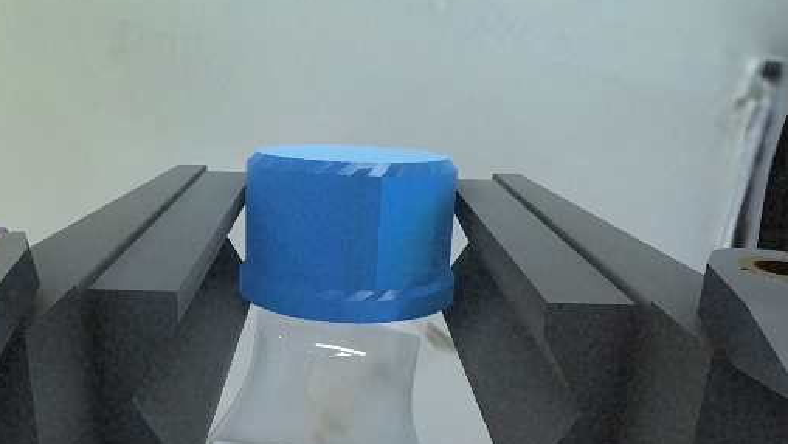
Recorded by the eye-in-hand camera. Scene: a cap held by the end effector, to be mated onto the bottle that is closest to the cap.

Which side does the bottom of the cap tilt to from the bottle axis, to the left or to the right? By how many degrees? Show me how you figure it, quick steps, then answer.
Bottom at [346, 289]
20 mm back along its center line: [351, 158]
If it were straight, that would be at [366, 159]
The difference has a component of 15.0 px to the left
At about 6.79 px/mm, that's 15.0 / 6.79 = 2.2 mm
Its back end leans asin(2.2 / 20) = 6° that way, so its bottom points to the right
So: Right, 6°
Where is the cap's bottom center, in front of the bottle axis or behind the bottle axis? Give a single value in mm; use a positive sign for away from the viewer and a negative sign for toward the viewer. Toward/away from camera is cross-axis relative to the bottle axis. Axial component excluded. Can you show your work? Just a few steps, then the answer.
Bottom at [346, 289], bottle at [339, 323]
Gap along the axis ≈ 5.5 mm
Pushed straight on, it lands at [340, 322]
Its miss has a component of 1.0 px away from the viewer
Scale that way ≈ 2.03 px/mm
Offset = 1.0 / 2.03 = 0.5 mm
So: 0.5
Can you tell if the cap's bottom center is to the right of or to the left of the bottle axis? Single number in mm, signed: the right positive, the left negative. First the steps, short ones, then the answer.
Bottom at [346, 289], bottle at [339, 323]
Gap along the axis ≈ 5.5 mm
Pushed straight on, it lands at [340, 322]
Its miss has a component of 0.9 px to the right
Scale that way ≈ 6.4 px/mm
Offset = 0.9 / 6.4 = 0.1 mm
So: 0.1
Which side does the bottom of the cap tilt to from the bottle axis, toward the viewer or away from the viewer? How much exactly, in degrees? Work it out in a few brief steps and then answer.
If it were straight, the cap would be seen about 74° from end-on
It's seen about 74° from end-on
Its back end leans 74 - 74 = 0°
So: 0°
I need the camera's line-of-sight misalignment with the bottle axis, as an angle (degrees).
72°
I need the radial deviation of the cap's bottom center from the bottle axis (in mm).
0.5 mm
